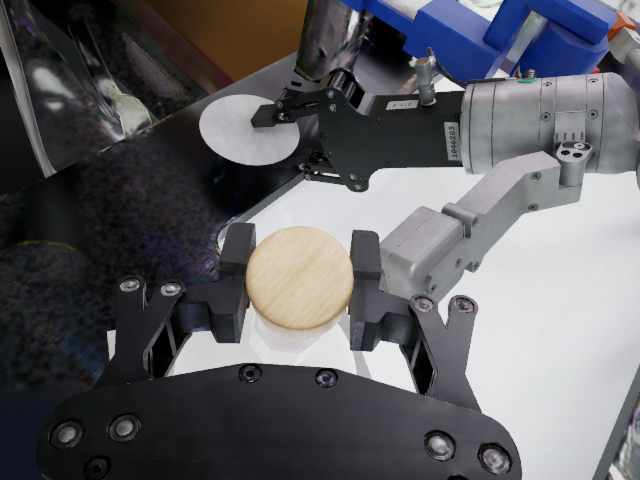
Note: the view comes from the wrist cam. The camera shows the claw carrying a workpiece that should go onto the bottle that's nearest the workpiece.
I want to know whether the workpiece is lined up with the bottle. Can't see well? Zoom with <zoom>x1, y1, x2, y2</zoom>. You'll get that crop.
<zoom>180, 190, 390, 400</zoom>
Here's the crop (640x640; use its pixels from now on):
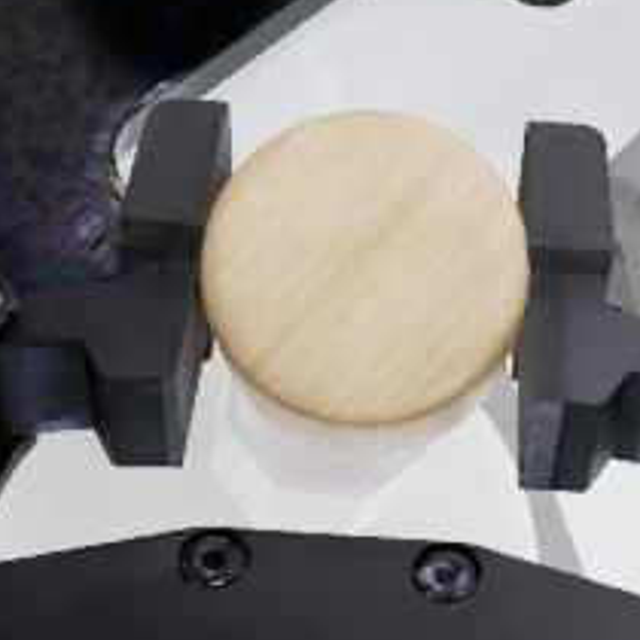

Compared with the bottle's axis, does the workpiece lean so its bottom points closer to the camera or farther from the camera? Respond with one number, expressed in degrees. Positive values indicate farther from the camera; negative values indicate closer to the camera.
17

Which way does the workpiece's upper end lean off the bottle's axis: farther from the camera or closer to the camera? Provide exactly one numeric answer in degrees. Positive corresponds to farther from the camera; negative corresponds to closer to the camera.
-17

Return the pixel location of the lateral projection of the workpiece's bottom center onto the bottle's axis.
[366, 304]

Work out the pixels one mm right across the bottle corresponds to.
9.0

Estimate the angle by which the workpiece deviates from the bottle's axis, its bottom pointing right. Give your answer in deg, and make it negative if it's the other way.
6

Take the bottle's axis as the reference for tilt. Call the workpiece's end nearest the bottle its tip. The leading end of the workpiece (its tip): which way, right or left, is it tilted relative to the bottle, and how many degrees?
Right, 6°

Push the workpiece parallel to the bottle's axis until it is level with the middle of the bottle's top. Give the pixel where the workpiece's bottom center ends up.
[331, 398]

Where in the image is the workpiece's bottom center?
[367, 306]

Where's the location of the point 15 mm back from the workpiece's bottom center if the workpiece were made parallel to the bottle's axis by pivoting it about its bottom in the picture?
[397, 228]

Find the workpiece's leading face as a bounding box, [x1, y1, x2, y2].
[217, 166, 516, 457]

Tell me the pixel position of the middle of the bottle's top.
[331, 396]
